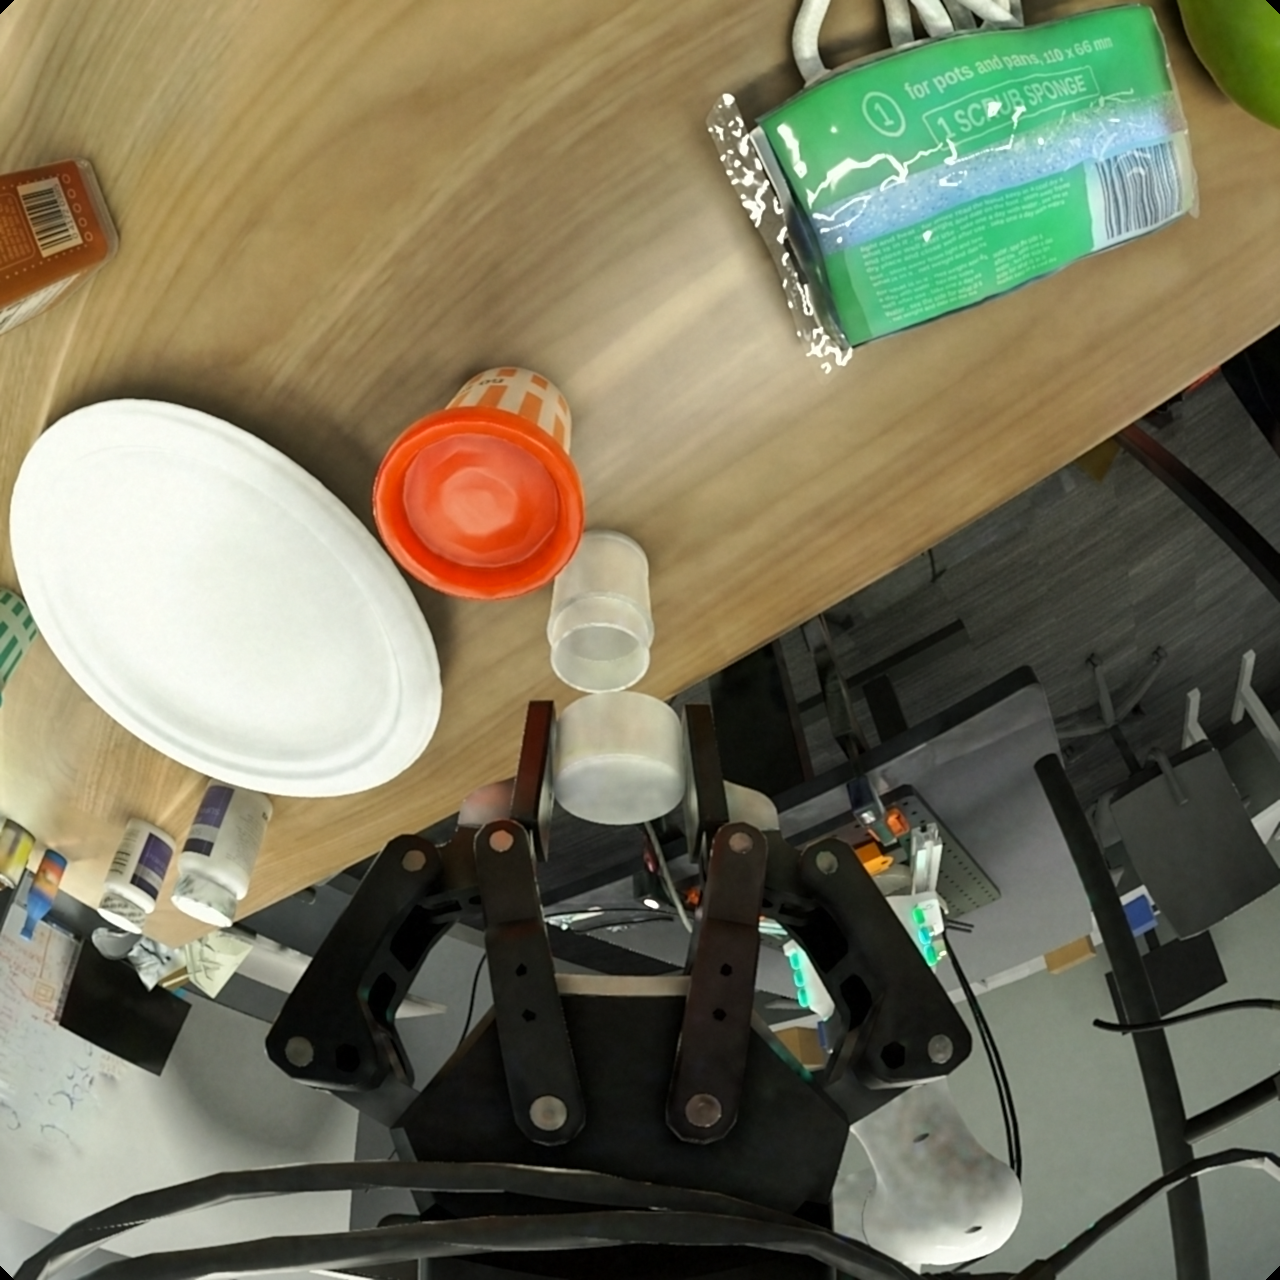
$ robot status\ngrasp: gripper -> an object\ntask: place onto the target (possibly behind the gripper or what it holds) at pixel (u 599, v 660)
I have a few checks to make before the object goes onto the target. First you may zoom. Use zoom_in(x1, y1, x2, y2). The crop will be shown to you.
zoom_in(460, 560, 810, 910)
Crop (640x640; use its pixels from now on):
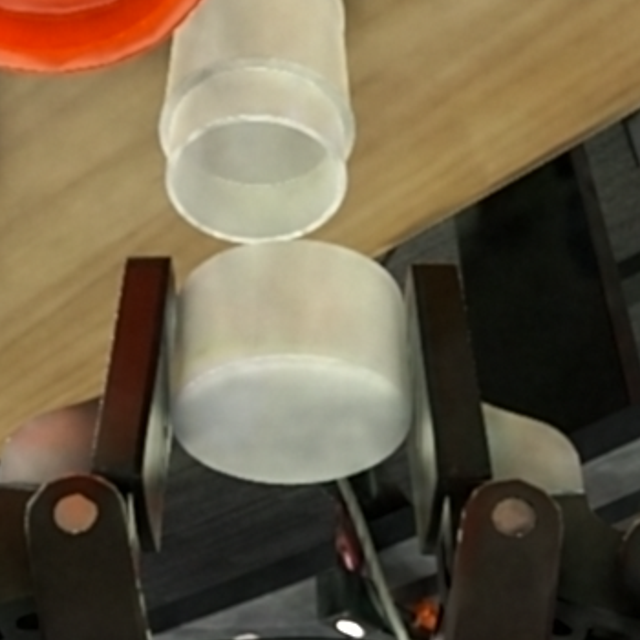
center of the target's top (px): [255, 184]
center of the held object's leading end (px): [289, 312]
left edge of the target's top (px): [164, 182]
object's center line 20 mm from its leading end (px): [290, 431]
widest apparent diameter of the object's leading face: 227 px
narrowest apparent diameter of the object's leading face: 138 px
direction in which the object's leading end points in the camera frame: [-0.03, -0.70, 0.71]
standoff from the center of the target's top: 29.2 mm
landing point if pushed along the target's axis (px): [289, 170]
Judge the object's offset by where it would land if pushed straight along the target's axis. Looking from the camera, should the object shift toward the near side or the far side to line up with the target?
Far side
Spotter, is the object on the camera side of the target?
Yes
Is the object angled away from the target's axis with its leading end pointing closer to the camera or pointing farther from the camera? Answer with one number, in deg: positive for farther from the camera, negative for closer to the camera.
-1
